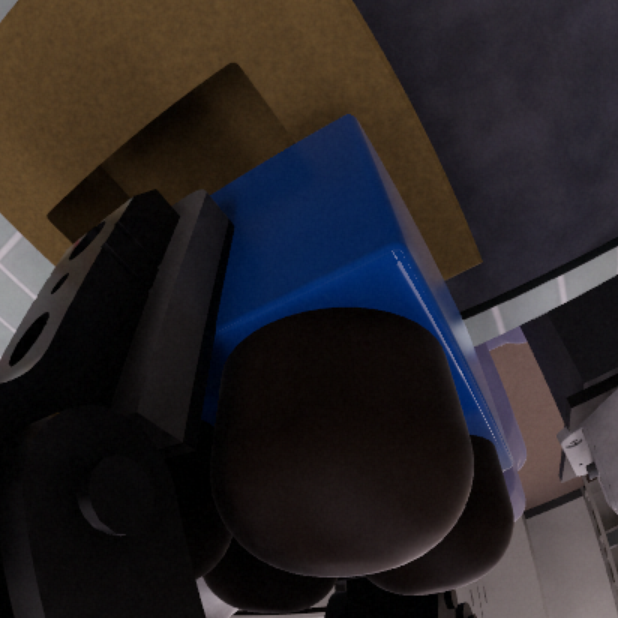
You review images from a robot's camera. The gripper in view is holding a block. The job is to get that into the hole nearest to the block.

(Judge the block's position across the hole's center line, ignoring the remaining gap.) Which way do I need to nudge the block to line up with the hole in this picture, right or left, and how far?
Left, 21.4 mm
